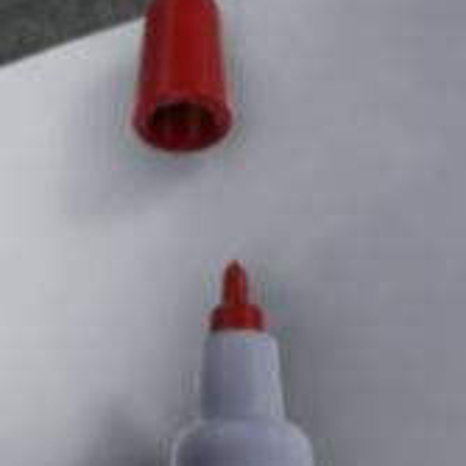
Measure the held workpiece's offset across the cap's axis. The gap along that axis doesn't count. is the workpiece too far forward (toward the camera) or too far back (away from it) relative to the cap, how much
too far forward, 6.7 mm
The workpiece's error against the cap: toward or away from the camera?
Toward
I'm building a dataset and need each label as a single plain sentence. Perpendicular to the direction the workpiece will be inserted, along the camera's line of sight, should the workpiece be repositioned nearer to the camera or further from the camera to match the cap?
It should be repositioned further from the camera.
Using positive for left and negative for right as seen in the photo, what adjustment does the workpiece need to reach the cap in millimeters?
+7.1 mm
